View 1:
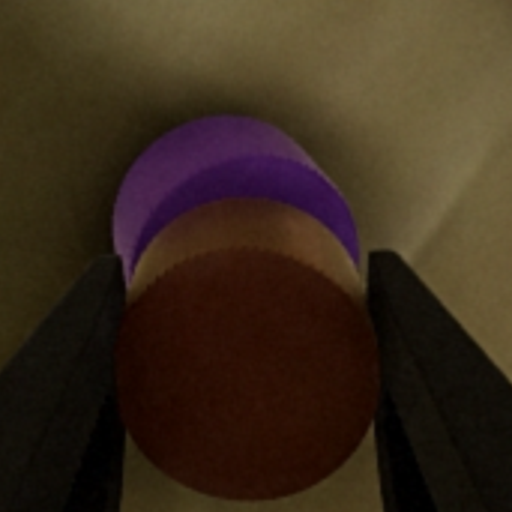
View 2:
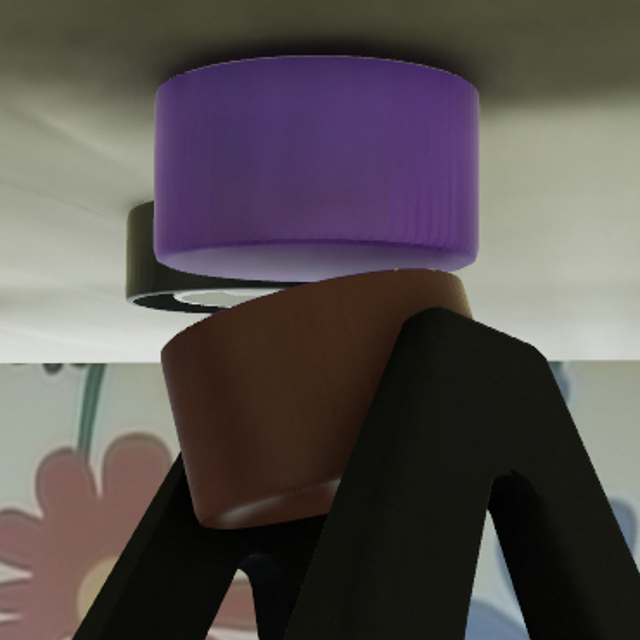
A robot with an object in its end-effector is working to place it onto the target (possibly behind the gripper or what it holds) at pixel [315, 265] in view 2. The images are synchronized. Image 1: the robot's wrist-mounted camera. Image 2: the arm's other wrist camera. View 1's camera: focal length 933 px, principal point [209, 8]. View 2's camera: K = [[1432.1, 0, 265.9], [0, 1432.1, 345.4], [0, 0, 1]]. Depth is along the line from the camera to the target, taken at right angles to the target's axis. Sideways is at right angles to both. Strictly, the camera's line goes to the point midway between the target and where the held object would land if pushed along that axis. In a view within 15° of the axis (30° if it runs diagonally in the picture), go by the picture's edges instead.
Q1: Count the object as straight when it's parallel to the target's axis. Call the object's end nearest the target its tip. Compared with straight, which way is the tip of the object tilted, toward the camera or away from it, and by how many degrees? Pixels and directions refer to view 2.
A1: Away from the camera, 8.4°

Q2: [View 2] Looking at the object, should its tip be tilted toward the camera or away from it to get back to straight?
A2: toward

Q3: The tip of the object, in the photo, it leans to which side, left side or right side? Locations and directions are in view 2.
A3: left

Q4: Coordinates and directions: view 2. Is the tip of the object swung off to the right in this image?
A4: No.

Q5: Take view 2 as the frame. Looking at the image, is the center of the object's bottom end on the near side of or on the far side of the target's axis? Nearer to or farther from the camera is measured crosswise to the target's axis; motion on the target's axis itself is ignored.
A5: near side

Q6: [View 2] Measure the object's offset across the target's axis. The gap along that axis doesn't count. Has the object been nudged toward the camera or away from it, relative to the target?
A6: Toward it

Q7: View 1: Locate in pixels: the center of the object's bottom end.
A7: [245, 309]

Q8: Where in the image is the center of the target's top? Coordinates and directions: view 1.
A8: [248, 270]

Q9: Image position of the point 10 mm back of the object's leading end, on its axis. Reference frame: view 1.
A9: [245, 349]

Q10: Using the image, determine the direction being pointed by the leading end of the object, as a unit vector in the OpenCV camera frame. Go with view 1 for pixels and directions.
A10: [0.04, -0.13, 0.99]

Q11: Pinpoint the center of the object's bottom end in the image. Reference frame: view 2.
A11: [311, 321]

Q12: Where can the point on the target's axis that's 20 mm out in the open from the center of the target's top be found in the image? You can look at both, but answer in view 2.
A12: [314, 471]

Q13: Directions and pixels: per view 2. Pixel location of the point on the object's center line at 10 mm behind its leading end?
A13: [336, 422]

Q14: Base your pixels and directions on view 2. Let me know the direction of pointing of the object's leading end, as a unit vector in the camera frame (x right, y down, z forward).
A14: [-0.23, -0.95, 0.21]

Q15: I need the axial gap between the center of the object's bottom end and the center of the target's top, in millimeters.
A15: 5.7 mm

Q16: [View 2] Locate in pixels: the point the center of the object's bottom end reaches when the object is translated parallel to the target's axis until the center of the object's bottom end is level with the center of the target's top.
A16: [311, 261]

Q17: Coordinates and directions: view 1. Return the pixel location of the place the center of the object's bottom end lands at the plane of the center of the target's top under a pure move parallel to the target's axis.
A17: [234, 287]
